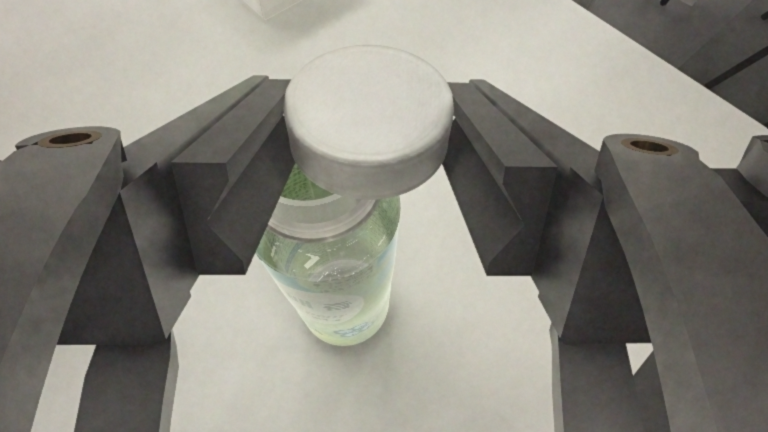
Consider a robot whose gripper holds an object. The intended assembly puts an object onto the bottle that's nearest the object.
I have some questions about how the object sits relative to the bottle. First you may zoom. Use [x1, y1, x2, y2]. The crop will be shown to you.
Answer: [220, 0, 650, 430]
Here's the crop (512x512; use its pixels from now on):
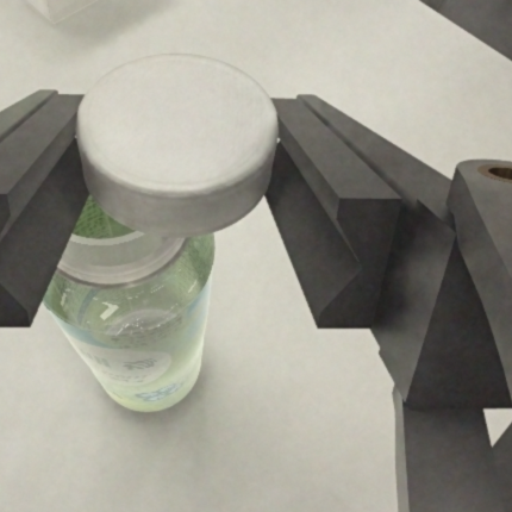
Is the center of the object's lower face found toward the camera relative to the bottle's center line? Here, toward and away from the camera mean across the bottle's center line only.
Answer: yes
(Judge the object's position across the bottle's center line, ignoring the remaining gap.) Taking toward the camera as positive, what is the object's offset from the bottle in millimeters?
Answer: 2.8 mm
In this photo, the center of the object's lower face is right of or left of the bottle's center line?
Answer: right
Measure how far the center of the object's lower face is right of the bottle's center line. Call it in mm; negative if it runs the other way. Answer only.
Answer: +16.5
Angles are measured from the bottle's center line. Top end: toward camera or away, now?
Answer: away
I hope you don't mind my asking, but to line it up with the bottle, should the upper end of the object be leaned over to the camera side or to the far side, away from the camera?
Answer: Camera side
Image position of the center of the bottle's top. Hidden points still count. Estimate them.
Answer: (105, 178)
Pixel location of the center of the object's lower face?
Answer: (177, 160)
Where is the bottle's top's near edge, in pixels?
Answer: (111, 245)
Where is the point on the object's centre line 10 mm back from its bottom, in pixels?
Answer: (177, 125)
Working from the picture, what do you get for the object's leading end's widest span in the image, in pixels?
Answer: 188 px
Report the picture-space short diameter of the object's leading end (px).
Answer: 141 px
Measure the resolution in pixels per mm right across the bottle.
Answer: 4.4
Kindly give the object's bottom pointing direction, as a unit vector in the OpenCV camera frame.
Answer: [-0.03, 0.52, 0.85]
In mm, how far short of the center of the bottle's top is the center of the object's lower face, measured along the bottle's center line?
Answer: 7.6 mm
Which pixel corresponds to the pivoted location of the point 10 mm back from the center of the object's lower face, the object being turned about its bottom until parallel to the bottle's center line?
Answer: (177, 130)
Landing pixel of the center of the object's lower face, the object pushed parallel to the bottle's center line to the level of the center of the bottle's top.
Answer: (178, 180)
